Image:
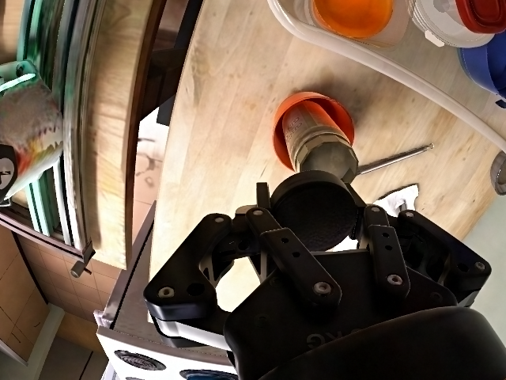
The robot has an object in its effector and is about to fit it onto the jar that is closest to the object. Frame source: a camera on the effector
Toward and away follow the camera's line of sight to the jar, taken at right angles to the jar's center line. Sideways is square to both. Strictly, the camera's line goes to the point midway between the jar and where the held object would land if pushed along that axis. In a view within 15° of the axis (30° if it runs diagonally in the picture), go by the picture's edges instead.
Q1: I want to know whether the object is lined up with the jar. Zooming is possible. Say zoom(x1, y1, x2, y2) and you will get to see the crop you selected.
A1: zoom(220, 80, 420, 280)
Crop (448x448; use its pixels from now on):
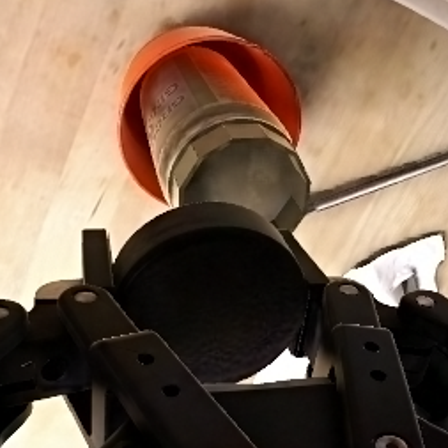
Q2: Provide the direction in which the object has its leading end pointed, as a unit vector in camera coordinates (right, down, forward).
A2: [0.00, -0.48, 0.88]
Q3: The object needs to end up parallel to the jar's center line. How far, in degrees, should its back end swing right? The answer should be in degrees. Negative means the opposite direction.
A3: -2
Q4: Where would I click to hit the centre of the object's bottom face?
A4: (201, 285)
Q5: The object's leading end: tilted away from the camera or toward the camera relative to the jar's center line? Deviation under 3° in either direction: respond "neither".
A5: away
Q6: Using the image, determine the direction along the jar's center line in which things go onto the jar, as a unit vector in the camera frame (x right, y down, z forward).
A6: [0.00, -0.54, 0.84]
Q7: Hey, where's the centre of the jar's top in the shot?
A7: (245, 201)
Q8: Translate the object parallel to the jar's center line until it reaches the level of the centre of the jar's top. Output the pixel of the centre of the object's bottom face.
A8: (181, 222)
